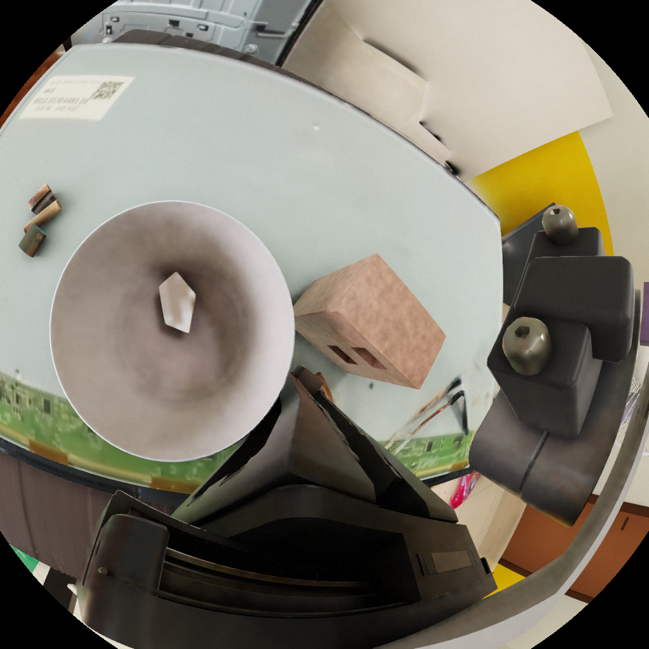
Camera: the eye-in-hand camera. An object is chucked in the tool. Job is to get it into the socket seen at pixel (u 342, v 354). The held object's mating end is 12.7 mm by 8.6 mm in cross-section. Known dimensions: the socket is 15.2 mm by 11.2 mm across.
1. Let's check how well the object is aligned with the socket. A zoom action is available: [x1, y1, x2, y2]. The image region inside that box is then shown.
[260, 320, 360, 420]
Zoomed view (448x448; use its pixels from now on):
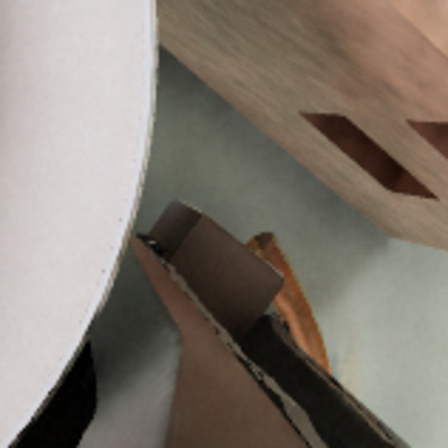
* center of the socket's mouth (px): [368, 155]
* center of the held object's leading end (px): [231, 236]
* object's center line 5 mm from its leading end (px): [202, 275]
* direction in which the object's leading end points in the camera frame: [0.59, -0.77, 0.23]
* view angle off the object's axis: 87 deg
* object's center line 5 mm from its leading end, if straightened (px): [203, 276]
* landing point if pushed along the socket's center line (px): [319, 110]
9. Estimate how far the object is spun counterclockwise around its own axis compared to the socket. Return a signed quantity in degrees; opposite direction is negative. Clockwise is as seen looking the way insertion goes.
-3
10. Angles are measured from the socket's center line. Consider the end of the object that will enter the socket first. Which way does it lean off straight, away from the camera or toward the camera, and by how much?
Toward the camera, 4°
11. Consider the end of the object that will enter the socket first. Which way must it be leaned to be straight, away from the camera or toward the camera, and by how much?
Away from the camera, 4°
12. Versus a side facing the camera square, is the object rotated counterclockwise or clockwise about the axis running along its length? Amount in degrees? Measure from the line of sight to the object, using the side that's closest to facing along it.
clockwise, 26 deg
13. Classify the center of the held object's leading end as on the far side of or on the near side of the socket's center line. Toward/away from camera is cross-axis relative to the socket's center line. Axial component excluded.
near side
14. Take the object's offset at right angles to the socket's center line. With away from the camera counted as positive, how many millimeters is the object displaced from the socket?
-4.2 mm
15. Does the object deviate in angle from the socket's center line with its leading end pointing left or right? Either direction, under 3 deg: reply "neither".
neither
